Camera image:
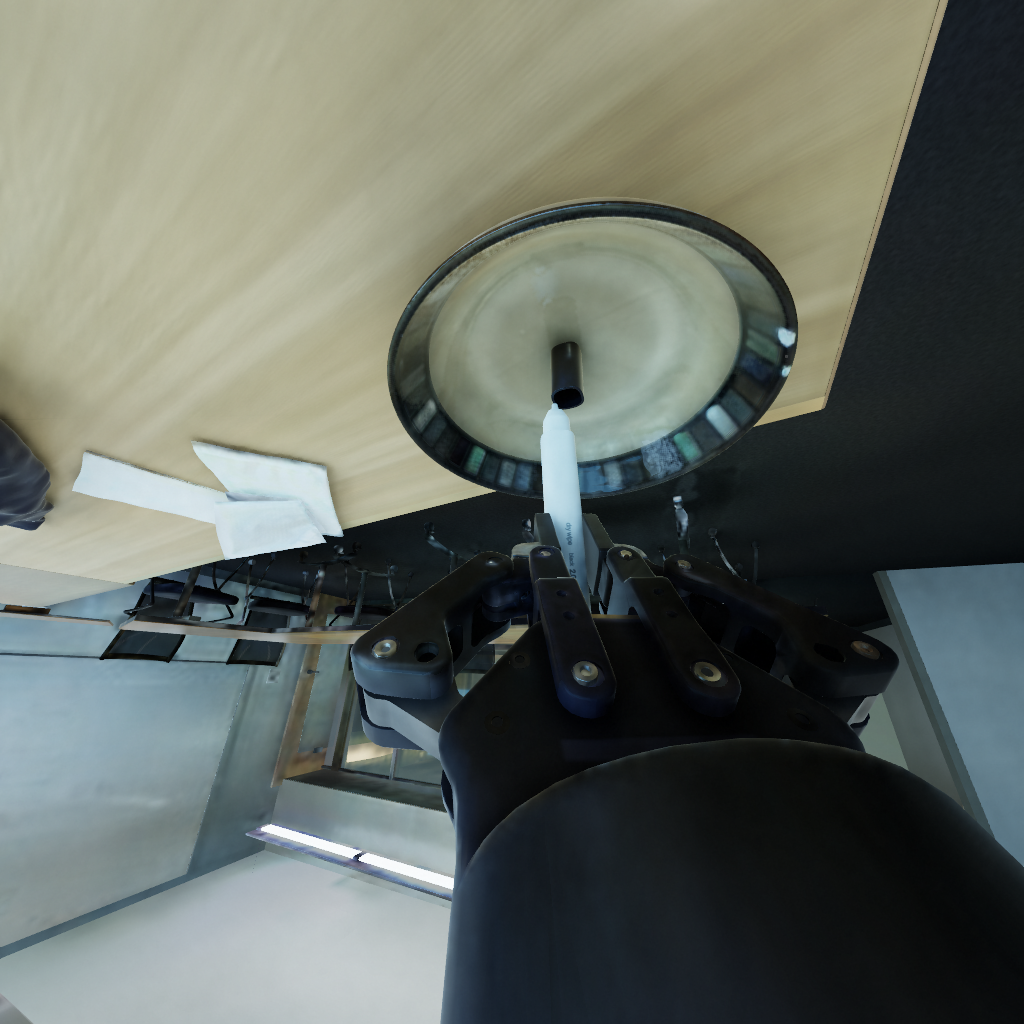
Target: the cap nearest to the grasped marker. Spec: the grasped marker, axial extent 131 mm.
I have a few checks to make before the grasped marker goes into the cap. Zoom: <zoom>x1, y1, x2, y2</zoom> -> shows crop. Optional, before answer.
<zoom>490, 360, 590, 460</zoom>
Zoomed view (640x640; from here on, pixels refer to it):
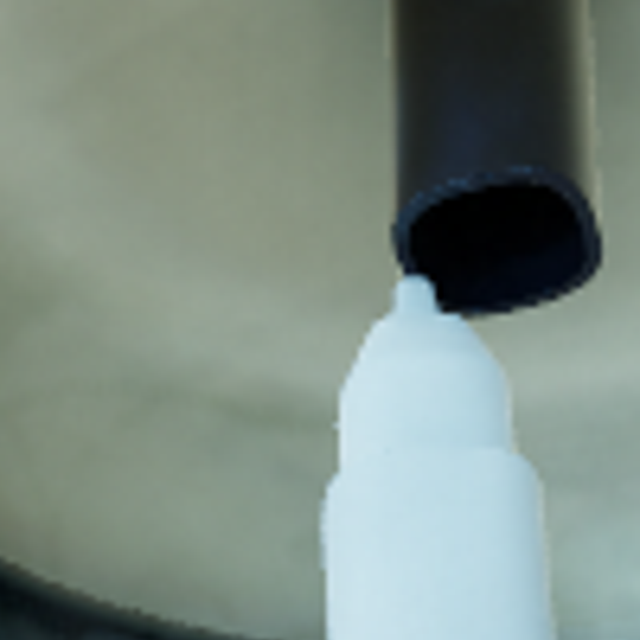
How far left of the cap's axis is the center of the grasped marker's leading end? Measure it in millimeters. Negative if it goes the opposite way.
7.6
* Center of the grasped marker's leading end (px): (413, 284)
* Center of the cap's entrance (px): (497, 246)
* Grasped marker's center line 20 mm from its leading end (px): (426, 464)
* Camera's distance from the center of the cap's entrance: 21.7 cm
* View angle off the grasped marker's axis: 48 degrees
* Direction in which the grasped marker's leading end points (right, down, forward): [-0.01, -0.90, 0.43]
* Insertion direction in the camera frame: [0.03, -0.91, 0.41]
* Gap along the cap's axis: 3.1 mm
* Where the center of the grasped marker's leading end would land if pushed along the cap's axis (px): (412, 257)
